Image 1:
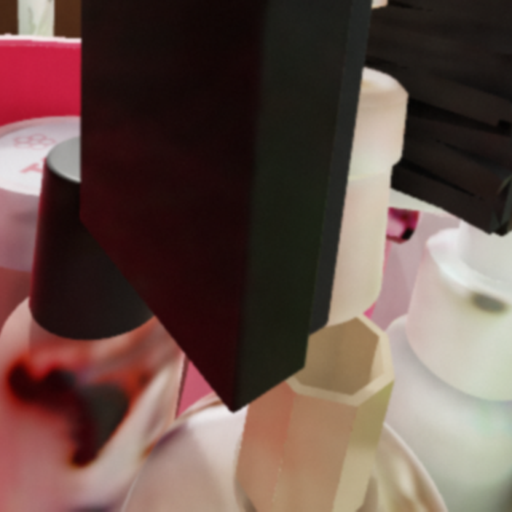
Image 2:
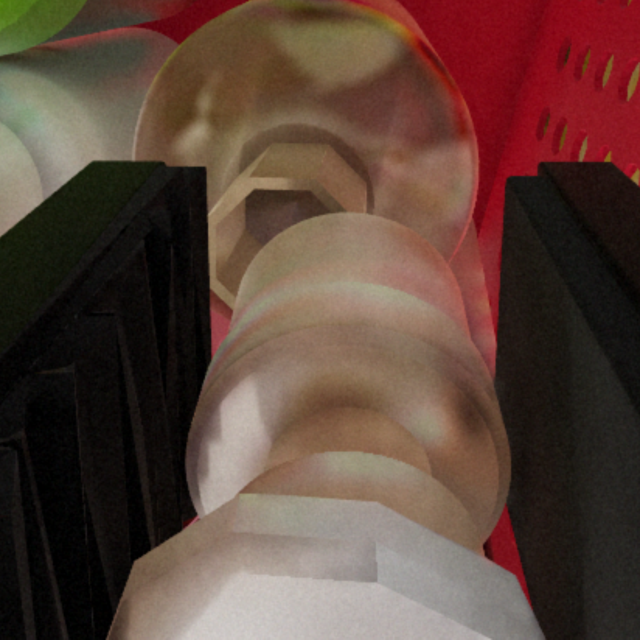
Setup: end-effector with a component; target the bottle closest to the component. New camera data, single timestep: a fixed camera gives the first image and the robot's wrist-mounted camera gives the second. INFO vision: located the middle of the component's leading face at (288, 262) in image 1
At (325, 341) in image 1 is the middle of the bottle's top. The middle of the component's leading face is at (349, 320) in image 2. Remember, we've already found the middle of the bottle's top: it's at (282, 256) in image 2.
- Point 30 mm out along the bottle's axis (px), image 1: (368, 146)
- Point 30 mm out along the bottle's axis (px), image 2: (239, 366)
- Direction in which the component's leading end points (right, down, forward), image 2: [0.02, -0.31, 0.95]
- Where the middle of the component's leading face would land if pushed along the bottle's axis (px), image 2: (355, 274)
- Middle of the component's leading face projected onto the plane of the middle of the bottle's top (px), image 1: (270, 356)
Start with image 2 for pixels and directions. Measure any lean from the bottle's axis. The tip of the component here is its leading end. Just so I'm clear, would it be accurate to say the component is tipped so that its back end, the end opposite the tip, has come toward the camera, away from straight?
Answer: No
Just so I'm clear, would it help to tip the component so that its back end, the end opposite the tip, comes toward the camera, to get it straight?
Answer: Yes
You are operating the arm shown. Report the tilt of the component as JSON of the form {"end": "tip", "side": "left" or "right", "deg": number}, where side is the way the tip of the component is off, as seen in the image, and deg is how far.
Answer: {"end": "tip", "side": "left", "deg": 1.8}
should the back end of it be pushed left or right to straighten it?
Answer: left
